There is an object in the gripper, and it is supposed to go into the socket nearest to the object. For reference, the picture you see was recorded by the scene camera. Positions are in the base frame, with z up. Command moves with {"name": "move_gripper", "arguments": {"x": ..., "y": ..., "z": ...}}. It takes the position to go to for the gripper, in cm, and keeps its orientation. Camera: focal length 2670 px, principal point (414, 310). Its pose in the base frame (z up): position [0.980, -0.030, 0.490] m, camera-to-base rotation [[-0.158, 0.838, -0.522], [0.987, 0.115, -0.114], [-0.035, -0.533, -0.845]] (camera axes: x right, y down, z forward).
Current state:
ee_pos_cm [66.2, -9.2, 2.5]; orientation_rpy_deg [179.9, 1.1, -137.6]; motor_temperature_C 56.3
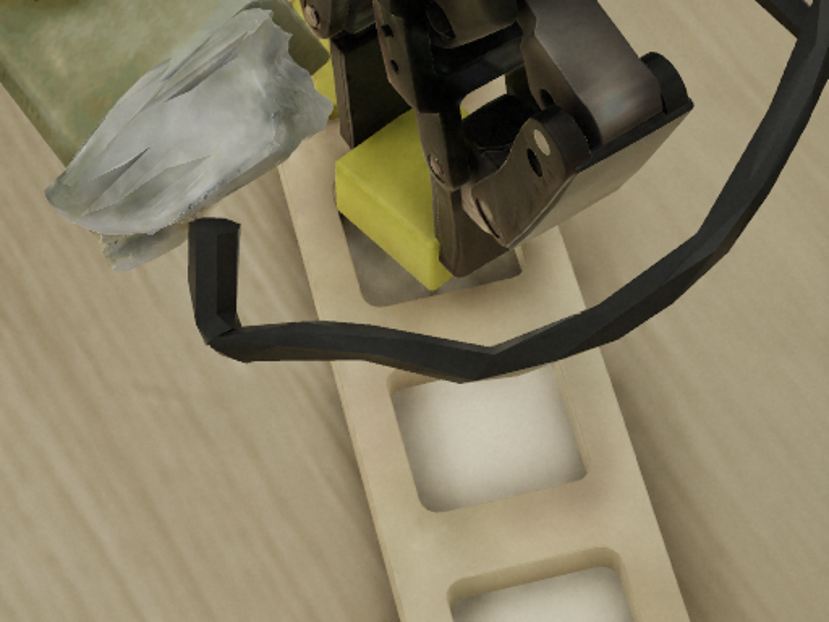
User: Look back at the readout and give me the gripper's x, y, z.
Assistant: [66.2, -9.2, 2.5]

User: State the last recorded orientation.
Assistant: [179.9, 1.1, -137.6]
